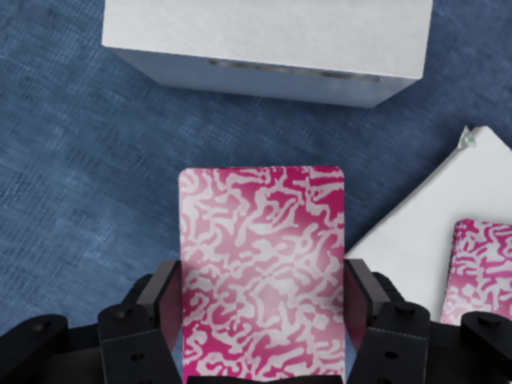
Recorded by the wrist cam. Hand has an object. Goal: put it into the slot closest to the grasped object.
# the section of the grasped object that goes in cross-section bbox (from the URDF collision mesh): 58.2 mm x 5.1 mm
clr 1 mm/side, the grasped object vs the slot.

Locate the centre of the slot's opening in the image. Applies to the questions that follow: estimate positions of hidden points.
(294, 71)

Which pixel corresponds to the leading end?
(261, 166)

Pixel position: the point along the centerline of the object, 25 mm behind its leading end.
(262, 236)

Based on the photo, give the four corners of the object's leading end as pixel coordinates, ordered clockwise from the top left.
(180, 167), (182, 167), (339, 165), (341, 165)

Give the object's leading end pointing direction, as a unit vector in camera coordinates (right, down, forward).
[-0.01, -1.00, -0.06]

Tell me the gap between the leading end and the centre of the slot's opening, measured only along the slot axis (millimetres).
34.1

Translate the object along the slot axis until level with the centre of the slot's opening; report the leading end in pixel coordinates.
(272, 68)

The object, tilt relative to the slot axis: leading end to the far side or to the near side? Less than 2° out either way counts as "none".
none

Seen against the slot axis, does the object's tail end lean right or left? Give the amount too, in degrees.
7° right

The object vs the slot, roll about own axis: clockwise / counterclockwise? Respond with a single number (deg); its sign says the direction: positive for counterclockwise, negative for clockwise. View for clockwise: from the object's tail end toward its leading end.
-3

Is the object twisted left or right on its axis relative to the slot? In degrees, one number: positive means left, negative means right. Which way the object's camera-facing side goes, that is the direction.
-3
